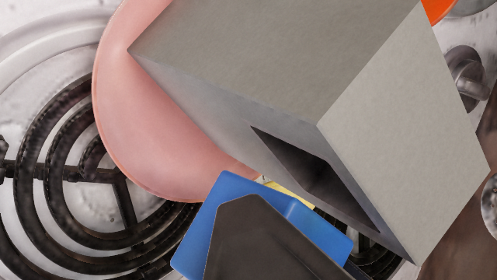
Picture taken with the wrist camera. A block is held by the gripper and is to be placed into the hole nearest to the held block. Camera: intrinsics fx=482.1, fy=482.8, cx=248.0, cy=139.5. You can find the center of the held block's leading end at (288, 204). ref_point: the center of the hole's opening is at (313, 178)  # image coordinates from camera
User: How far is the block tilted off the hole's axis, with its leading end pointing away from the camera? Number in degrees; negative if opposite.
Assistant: -1

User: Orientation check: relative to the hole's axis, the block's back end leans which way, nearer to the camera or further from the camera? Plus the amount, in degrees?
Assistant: Further, 1°

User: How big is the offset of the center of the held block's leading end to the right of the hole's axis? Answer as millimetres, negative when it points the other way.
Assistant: -0.8

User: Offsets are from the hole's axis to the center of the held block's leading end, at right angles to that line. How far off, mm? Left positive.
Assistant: 0.8 mm

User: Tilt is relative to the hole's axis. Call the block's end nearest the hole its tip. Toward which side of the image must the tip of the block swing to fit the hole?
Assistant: Right

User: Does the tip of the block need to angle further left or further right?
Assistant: Further right

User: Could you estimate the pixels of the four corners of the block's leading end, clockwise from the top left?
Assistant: (221, 166), (297, 197), (357, 242), (282, 210)

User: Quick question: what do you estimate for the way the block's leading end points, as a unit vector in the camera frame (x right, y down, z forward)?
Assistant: [0.48, -0.85, 0.19]

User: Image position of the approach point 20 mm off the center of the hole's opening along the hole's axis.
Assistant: (266, 236)

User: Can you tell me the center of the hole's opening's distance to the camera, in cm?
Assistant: 13.1 cm

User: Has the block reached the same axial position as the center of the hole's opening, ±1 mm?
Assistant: No

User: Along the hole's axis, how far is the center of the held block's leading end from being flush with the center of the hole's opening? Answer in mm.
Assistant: 9.5 mm

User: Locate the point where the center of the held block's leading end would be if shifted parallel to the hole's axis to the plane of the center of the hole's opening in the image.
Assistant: (310, 178)
